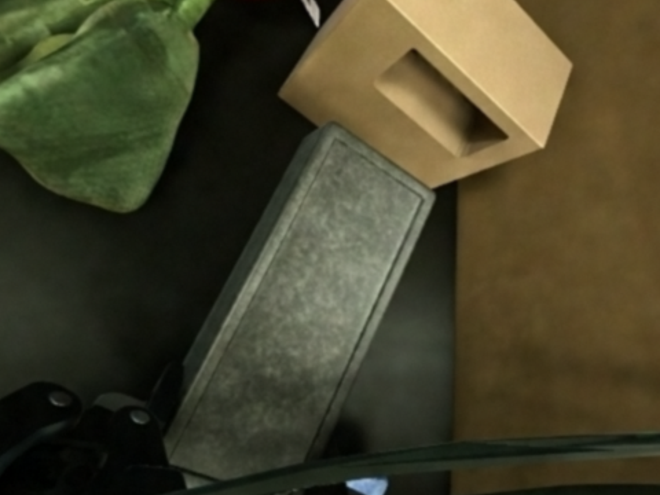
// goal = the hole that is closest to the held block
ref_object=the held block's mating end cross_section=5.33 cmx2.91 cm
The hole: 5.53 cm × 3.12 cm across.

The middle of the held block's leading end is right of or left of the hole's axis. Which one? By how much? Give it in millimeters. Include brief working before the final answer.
Leading end at (370, 163), hole at (439, 109)
Gap along the axis ≈ 35.1 mm
Pushed straight in, it lands at (403, 99)
Its miss has a component of 36.4 px left
Scale that way ≈ 2.35 px/mm
Offset = 36.4 / 2.35 = 15.5 mm
Answer: Left, 15.5 mm
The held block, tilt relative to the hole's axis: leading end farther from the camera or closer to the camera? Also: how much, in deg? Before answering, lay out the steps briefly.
Leading end at (370, 163)
50 mm back along its center line: (316, 274)
If it were straight, that would be at (316, 270)
The difference has a component of 5.0 px farther from the camera
At about 0.73 px/mm, that's 5.0 / 0.73 = 6.8 mm
Its back end leans asin(6.8 / 50) = 8° that way, so its leading end points closer to the camera
Answer: Closer, 8°
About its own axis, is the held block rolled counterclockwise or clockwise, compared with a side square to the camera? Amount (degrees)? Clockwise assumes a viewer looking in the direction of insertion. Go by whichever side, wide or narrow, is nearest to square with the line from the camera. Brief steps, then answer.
Across its leading end, its midline runs from (317, 127) to (418, 196)
Square to the camera, that would run from (312, 134) to (428, 191)
So it's rolled about 20° clockwise
Answer: Clockwise, 20°
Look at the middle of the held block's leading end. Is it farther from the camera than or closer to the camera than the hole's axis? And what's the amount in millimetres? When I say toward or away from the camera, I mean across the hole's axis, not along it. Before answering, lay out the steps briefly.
Leading end at (370, 163), hole at (439, 109)
Gap along the axis ≈ 35.1 mm
Pushed straight in, it lands at (403, 99)
Its miss has a component of 6.8 px farther from the camera
Scale that way ≈ 1.57 px/mm
Offset = 6.8 / 1.57 = 4.3 mm
Answer: Farther, 4.3 mm
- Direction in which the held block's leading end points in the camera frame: [0.42, -0.88, 0.23]
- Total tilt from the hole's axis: 8°
